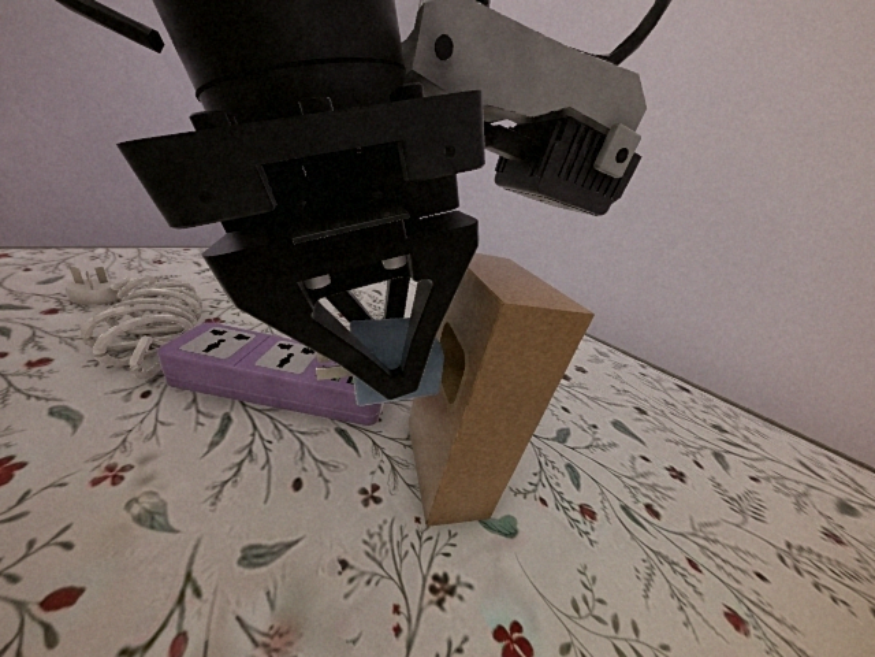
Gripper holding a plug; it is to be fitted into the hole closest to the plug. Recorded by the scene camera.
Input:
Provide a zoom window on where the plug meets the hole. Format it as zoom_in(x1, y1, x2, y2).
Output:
zoom_in(270, 210, 500, 440)
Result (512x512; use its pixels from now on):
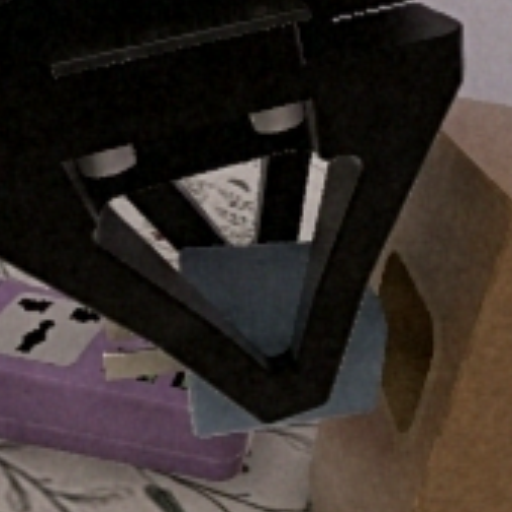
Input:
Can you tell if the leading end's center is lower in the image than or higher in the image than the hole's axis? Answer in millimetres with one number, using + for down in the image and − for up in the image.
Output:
-3.1
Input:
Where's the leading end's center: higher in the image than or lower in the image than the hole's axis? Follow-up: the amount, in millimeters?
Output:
Higher, 3.1 mm
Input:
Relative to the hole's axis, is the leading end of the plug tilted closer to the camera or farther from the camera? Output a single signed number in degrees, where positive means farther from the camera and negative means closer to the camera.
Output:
1
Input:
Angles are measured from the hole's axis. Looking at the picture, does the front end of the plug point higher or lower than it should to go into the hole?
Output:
higher
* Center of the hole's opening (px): (397, 337)
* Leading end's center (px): (357, 321)
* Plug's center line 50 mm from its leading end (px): (130, 344)
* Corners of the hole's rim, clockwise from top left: (391, 239), (440, 332), (404, 449), (365, 340)
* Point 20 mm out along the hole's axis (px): (311, 332)
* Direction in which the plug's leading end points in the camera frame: [0.94, -0.07, 0.33]
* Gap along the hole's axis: 7.7 mm
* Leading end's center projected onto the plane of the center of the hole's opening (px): (388, 323)
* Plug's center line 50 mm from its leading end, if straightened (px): (131, 307)
